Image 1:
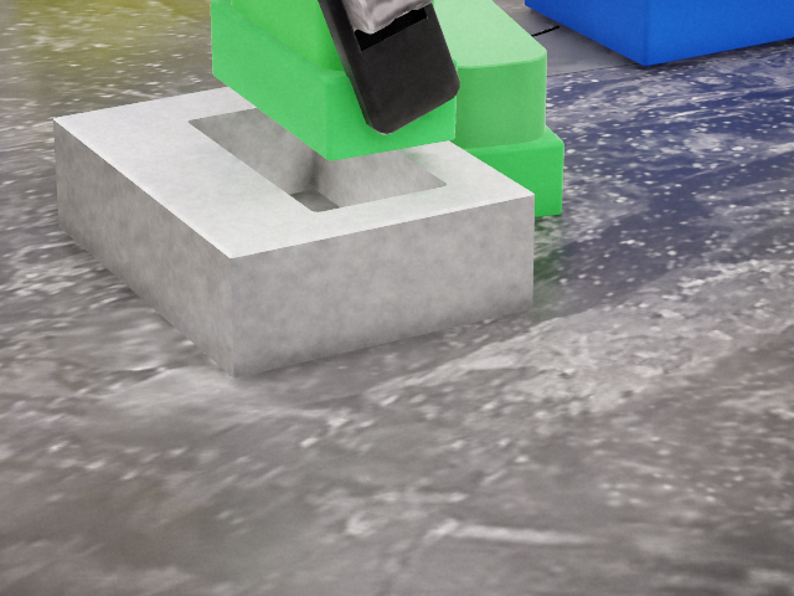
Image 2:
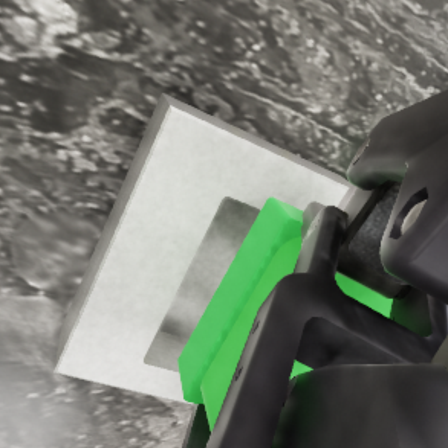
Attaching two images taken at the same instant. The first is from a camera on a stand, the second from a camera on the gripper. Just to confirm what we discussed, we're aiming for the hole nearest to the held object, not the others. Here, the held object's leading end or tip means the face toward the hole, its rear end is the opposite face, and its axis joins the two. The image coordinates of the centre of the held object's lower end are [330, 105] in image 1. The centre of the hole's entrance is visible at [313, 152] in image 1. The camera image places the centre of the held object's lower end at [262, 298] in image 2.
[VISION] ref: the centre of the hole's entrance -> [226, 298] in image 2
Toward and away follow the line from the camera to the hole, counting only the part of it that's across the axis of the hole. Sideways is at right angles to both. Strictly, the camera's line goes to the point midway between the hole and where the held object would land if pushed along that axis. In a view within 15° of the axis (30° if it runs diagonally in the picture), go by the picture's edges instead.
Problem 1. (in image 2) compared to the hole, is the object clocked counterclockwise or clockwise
clockwise
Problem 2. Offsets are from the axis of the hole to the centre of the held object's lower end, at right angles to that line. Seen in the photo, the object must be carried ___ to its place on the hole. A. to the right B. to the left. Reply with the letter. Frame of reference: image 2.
B
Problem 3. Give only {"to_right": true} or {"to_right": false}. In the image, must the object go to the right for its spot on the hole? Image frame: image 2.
{"to_right": false}
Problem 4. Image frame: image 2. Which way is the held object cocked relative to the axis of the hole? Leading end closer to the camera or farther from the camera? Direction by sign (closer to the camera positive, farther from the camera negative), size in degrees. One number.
1
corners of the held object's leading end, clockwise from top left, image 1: [210, 74], [331, 55], [457, 139], [329, 162]
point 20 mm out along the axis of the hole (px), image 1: [312, 67]
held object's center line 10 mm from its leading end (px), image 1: [330, 63]
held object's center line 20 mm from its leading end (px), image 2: [281, 334]
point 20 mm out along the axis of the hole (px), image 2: [239, 332]
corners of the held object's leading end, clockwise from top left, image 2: [268, 195], [351, 232], [256, 385], [175, 362]
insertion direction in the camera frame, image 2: [-0.21, -0.38, 0.90]
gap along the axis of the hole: 7.3 mm
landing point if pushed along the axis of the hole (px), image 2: [256, 287]
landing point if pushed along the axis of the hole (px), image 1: [330, 136]
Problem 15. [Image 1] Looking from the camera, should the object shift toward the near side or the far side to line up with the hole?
Near side
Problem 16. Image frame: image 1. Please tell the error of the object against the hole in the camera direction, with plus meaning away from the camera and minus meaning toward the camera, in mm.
+10.0 mm
